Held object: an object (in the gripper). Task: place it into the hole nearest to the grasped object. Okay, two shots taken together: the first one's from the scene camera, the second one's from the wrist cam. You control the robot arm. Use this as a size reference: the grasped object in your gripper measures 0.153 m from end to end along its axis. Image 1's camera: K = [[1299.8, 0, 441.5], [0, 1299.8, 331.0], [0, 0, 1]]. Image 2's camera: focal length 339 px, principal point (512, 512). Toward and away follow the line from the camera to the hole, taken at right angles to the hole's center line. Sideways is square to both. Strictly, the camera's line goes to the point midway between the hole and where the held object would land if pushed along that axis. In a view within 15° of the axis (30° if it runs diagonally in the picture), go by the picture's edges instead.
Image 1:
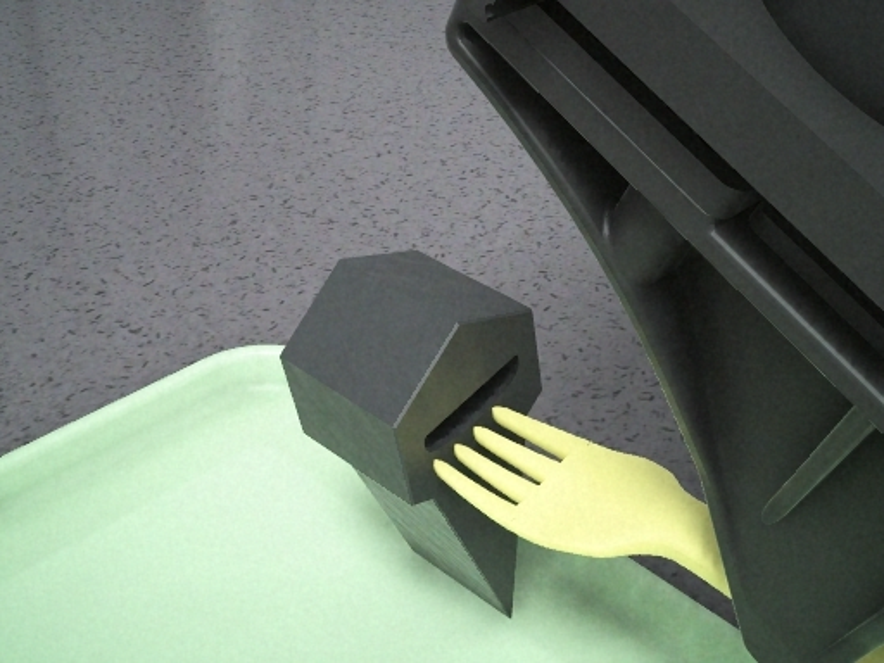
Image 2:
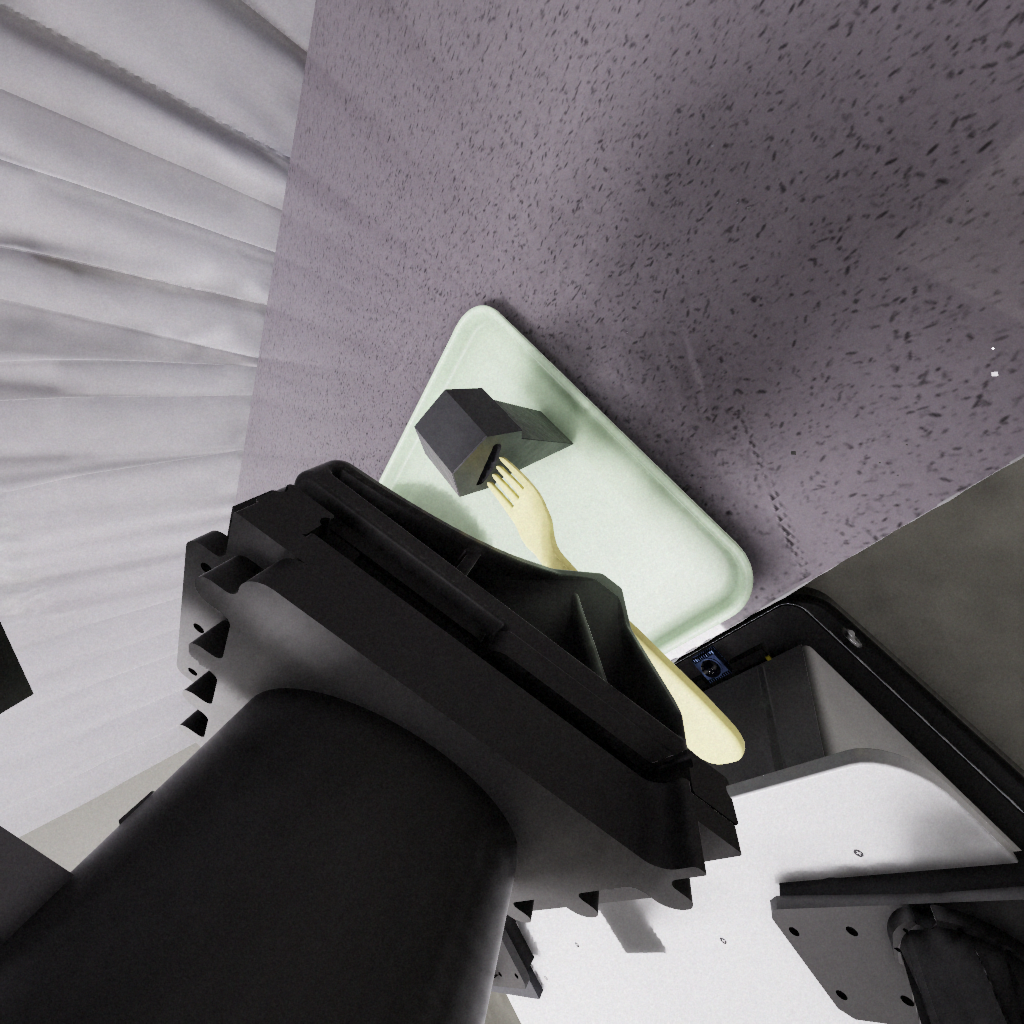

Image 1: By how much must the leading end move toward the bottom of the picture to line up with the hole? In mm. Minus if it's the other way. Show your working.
Leading end at (465, 438), hole at (473, 407)
Gap along the axis ≈ 0.7 mm
Pushed straight in, it lands at (463, 437)
Its miss has a component of 30.8 px toward the bottom of the picture
Scale that way ≈ 4.87 px/mm
Offset = 30.8 / 4.87 = 6.3 mm
Answer: -6.3
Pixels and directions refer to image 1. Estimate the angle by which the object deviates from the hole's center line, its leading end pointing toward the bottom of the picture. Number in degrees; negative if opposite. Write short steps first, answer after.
Leading end at (465, 438)
50 mm back along its center line: (664, 558)
If it were straight, that would be at (662, 559)
The difference has a component of 0.8 px toward the top of the picture
At about 5.44 px/mm, that's 0.8 / 5.44 = 0.1 mm
Its back end leans asin(0.1 / 50) = 0° that way
Answer: 0
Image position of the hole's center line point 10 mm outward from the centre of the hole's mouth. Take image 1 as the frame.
(510, 429)
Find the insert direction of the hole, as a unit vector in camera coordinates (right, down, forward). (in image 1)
[-0.72, -0.40, 0.57]
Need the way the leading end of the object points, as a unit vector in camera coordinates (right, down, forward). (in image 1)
[-0.72, -0.40, 0.57]
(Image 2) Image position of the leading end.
(495, 469)
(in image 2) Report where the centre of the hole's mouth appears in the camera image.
(490, 464)
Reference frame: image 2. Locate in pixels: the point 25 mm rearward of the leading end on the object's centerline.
(524, 503)
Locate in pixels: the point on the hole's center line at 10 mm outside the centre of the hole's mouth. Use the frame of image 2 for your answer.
(501, 478)
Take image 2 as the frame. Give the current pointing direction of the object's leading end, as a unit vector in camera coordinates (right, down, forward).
[-0.62, -0.72, 0.33]
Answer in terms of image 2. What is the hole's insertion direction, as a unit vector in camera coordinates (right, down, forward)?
[-0.61, -0.72, 0.33]
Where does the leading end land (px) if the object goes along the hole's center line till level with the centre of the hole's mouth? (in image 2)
(494, 469)
